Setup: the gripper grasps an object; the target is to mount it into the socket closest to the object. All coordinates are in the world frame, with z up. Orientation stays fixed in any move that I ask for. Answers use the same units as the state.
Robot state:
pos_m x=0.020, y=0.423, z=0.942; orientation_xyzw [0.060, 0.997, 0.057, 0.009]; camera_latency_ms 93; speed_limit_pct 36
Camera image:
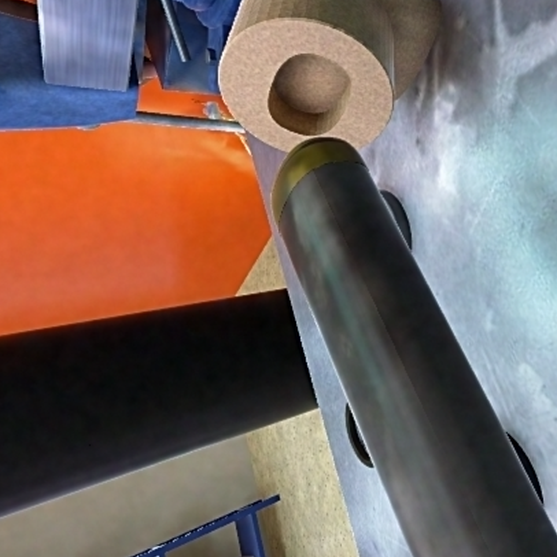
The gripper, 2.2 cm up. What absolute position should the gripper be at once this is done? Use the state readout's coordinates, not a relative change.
x=0.020, y=0.423, z=0.964
